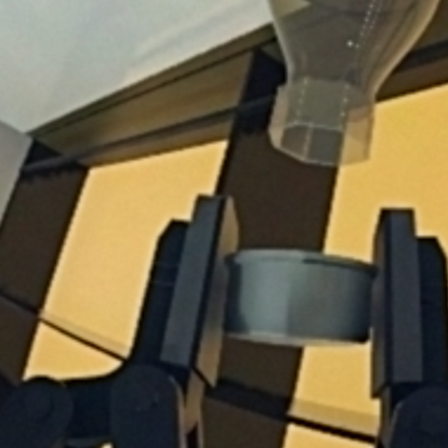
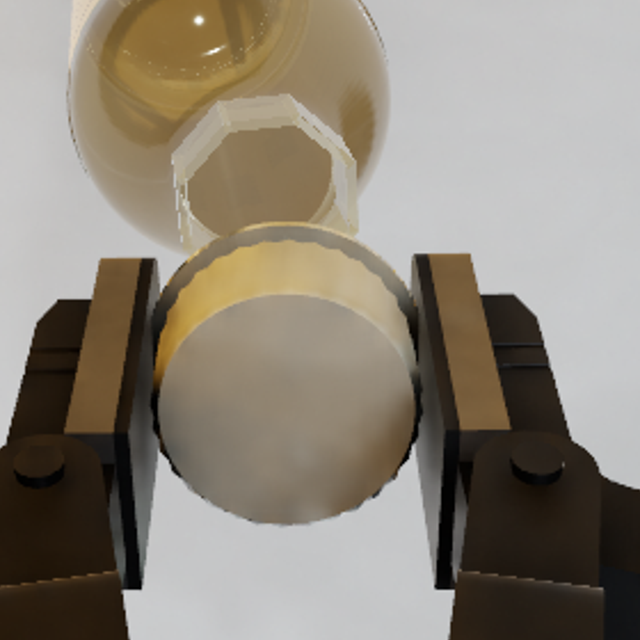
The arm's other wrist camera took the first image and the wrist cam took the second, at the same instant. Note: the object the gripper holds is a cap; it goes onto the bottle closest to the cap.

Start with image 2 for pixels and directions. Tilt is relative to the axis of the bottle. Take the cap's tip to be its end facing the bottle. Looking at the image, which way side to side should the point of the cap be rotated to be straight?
Left
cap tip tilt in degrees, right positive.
6.6
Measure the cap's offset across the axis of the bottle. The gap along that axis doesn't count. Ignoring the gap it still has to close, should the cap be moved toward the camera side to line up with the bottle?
Yes
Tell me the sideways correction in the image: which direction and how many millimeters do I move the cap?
Right, 4 mm
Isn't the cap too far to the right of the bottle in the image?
No
